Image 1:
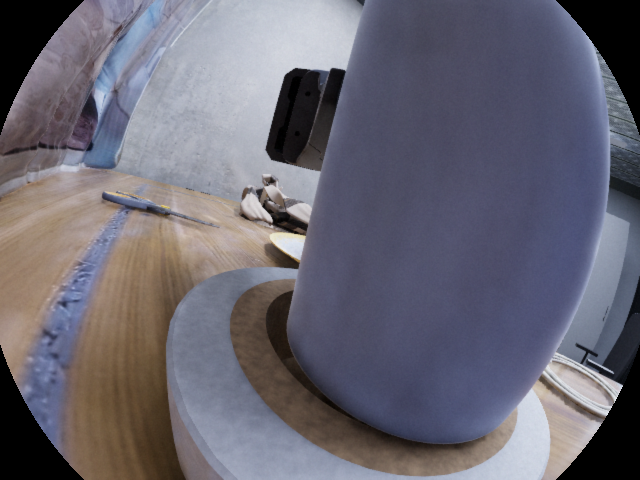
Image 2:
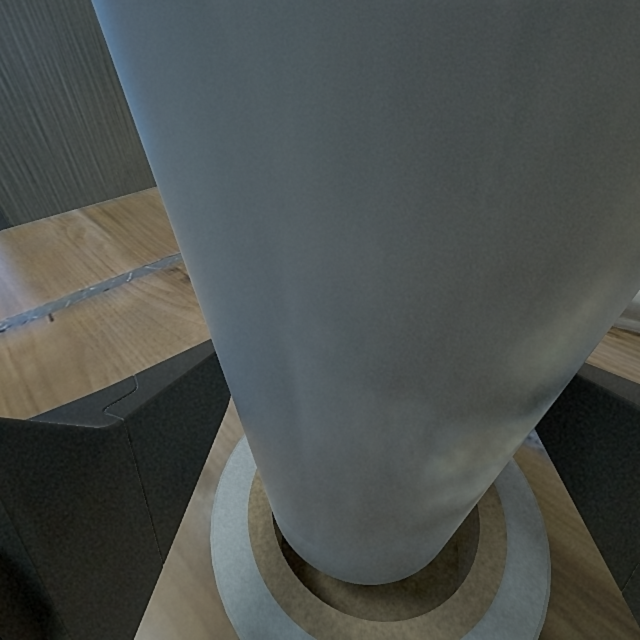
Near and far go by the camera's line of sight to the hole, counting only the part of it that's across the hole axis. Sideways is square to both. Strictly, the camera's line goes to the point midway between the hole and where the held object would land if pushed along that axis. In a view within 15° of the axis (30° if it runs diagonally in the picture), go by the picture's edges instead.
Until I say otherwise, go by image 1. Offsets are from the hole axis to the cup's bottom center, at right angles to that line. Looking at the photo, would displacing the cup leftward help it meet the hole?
Yes
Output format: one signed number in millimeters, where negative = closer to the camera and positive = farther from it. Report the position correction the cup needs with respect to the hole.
4
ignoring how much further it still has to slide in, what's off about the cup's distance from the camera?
it's too close
